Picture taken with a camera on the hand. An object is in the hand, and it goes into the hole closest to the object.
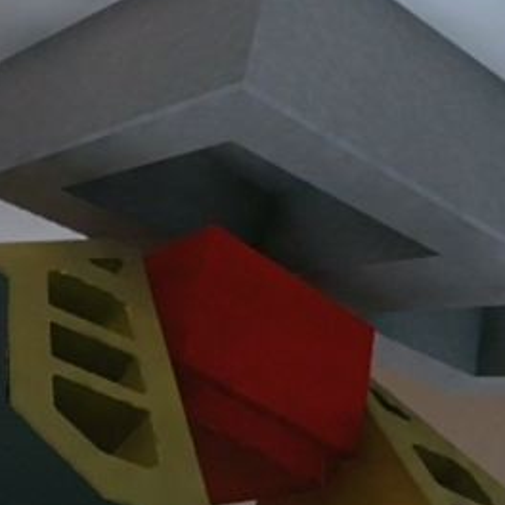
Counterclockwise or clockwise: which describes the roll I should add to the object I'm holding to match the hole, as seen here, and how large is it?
Clockwise, 2°.

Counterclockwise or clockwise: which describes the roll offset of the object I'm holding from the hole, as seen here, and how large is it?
Counterclockwise, 2°.

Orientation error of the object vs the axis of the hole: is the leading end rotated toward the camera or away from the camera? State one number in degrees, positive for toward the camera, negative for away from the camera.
-13

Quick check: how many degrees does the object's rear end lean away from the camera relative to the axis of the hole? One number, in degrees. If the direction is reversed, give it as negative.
-13

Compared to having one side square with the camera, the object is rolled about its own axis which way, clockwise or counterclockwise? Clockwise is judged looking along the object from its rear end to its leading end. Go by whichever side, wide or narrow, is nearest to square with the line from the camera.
clockwise

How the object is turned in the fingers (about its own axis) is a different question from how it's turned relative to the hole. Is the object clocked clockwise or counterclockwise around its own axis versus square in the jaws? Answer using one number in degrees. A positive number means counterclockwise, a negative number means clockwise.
-8

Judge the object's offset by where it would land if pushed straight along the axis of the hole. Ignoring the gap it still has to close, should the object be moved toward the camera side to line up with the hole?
Yes

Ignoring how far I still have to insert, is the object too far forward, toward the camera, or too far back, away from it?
It's too far back.

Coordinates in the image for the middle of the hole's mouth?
(245, 221)

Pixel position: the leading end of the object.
(224, 305)

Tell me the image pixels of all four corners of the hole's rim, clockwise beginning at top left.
(59, 188), (231, 140), (443, 255), (255, 277)

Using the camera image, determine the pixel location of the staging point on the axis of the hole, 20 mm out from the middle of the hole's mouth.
(213, 370)

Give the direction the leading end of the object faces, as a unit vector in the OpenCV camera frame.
[0.19, -0.78, 0.59]

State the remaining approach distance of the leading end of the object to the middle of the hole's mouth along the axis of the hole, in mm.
7.1 mm

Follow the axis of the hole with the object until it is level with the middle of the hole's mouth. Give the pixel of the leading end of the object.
(234, 259)

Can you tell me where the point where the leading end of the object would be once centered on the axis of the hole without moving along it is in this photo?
(234, 272)

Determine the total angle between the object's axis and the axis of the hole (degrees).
13°
